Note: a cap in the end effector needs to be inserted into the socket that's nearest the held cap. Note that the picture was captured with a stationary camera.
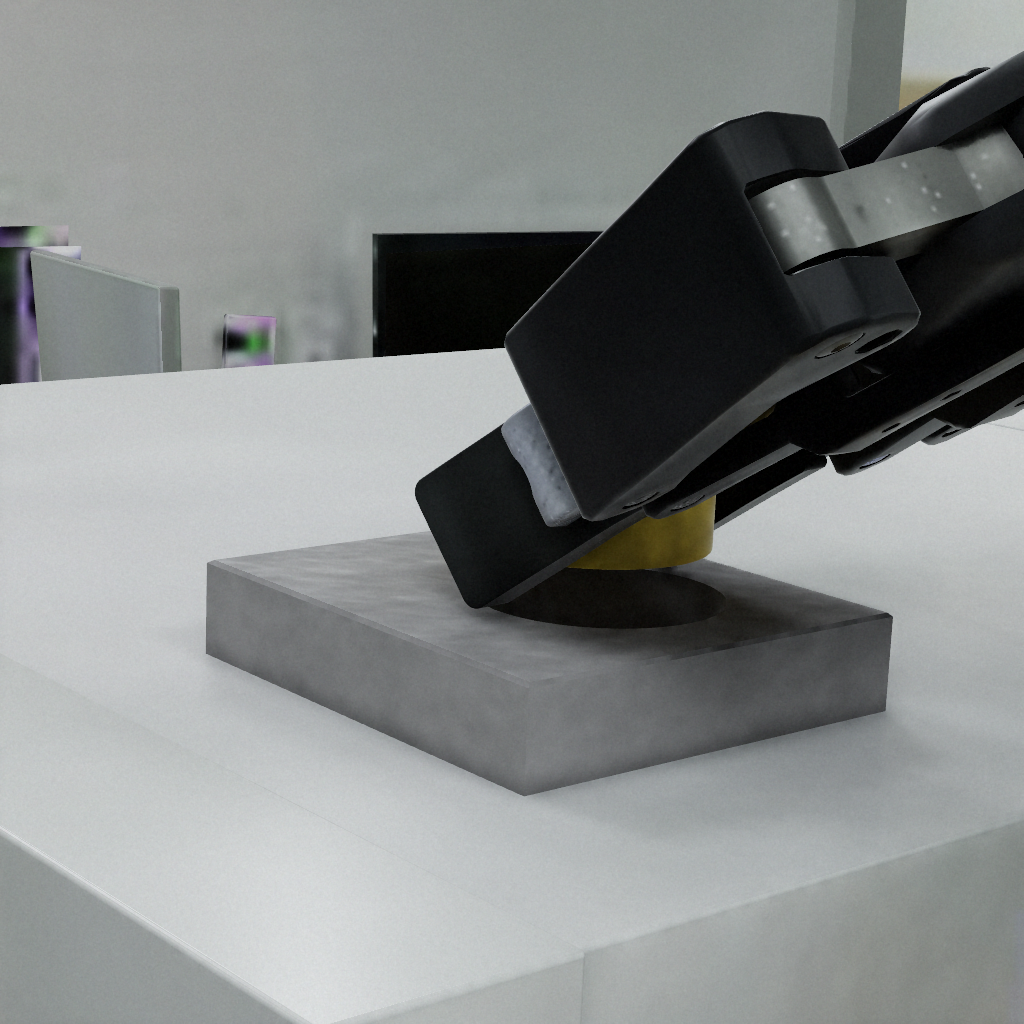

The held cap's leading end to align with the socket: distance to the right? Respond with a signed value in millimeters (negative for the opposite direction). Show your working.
Bottom at (589, 542), socket at (598, 594)
Gap along the axis ≈ 8.2 mm
Pushed straight in, it lands at (586, 593)
Its miss has a component of 12.3 px to the left
Scale that way ≈ 6.41 px/mm
Offset = 12.3 / 6.41 = 1.9 mm
Answer: 1.9
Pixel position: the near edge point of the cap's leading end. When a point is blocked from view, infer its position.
(587, 569)
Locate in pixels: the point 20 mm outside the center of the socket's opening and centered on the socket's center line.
(605, 469)
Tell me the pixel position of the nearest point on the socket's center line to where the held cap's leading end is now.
(601, 543)
